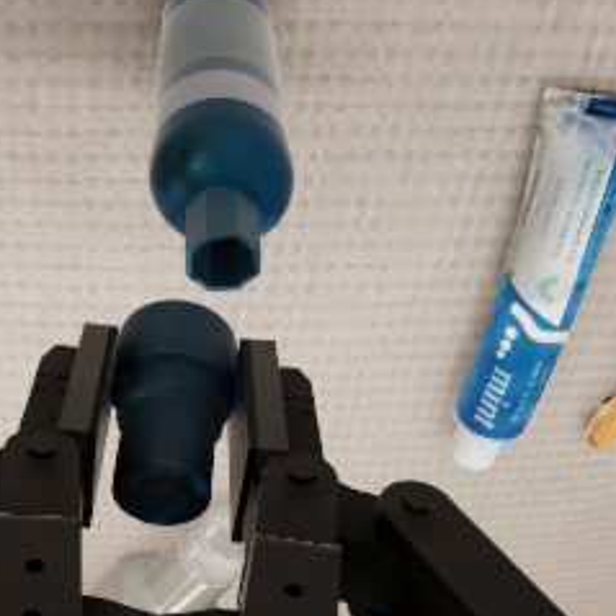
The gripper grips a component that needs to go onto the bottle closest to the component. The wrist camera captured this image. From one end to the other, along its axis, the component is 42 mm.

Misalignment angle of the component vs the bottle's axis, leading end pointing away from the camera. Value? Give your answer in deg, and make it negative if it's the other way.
3

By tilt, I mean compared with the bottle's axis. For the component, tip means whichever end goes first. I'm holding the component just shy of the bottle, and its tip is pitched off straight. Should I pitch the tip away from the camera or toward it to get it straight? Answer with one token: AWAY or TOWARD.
TOWARD

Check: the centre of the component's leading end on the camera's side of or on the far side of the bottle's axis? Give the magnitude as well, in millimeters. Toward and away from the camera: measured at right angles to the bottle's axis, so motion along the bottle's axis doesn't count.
Camera's side, 5.7 mm

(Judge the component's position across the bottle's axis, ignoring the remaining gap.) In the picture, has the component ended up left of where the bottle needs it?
Yes

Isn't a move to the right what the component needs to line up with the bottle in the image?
Yes

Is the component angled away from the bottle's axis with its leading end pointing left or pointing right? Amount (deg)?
Right, 1 degree

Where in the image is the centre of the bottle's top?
[223, 263]

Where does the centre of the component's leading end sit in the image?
[178, 343]

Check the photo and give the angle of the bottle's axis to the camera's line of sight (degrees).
40 degrees

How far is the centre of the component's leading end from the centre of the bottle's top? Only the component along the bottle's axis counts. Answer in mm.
32.6 mm

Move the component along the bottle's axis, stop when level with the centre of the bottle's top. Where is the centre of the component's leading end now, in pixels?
[181, 244]

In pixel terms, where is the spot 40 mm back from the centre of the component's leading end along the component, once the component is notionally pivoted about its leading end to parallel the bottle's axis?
[171, 500]
